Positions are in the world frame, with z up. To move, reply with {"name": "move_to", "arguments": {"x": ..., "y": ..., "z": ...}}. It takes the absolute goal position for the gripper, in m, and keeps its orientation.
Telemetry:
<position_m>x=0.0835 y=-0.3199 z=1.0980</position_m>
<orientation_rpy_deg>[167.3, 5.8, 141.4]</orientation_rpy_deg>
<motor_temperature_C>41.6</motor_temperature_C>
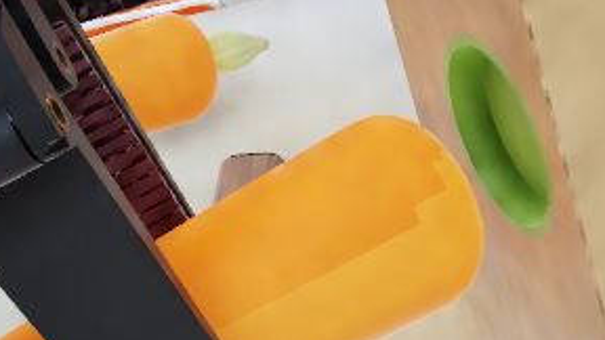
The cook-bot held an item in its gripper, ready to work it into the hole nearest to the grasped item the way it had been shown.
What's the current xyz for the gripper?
x=0.0835 y=-0.3199 z=1.0980
